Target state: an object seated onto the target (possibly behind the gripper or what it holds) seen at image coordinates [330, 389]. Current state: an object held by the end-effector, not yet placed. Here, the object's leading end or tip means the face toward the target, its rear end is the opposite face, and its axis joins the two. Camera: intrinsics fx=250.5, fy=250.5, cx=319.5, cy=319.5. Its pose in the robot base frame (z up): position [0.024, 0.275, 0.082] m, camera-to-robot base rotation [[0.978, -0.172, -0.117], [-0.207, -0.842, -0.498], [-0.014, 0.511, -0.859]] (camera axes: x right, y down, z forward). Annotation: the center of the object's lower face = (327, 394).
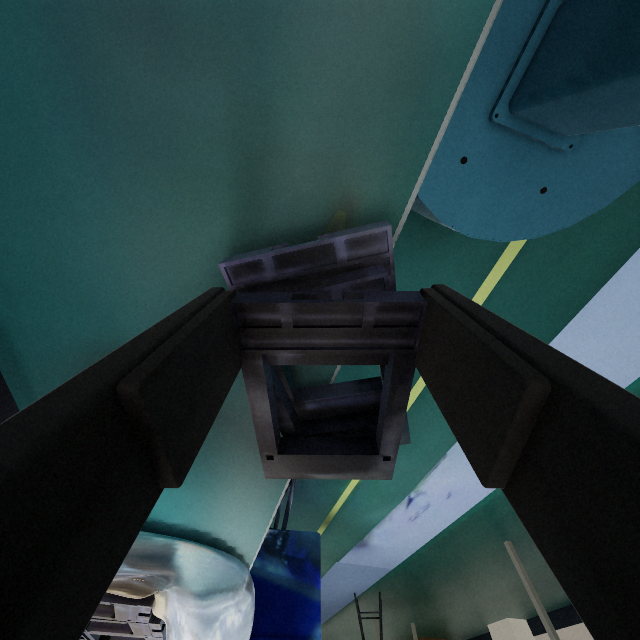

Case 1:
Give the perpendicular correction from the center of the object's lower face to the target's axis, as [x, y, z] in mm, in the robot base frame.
[1.0, 0.1, 0.0]

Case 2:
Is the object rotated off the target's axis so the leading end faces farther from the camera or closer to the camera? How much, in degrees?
farther, 2°

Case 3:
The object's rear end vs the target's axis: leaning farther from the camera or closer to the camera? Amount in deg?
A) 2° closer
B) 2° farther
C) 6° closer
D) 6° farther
A

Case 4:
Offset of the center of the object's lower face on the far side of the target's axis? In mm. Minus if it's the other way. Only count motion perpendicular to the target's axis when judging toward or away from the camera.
0.3

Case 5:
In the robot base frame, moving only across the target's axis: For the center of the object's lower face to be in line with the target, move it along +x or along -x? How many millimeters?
+x, 1.0 mm

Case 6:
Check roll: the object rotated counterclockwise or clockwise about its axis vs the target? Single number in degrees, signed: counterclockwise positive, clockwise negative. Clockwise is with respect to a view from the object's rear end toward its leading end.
-14

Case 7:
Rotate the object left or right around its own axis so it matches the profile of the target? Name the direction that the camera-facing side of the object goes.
left

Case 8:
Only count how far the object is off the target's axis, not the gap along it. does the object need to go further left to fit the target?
no

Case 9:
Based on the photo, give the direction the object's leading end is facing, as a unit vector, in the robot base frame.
[0.00, -0.04, -1.00]

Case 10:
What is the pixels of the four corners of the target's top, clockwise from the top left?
(214, 312), (389, 271), (411, 443), (294, 460)

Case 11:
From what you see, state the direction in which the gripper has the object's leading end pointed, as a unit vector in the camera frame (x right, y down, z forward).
[0.02, -0.48, 0.88]

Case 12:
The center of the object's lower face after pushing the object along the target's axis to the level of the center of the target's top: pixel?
(327, 390)

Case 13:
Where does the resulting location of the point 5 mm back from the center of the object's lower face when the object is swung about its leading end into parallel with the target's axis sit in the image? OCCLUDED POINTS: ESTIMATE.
(327, 405)
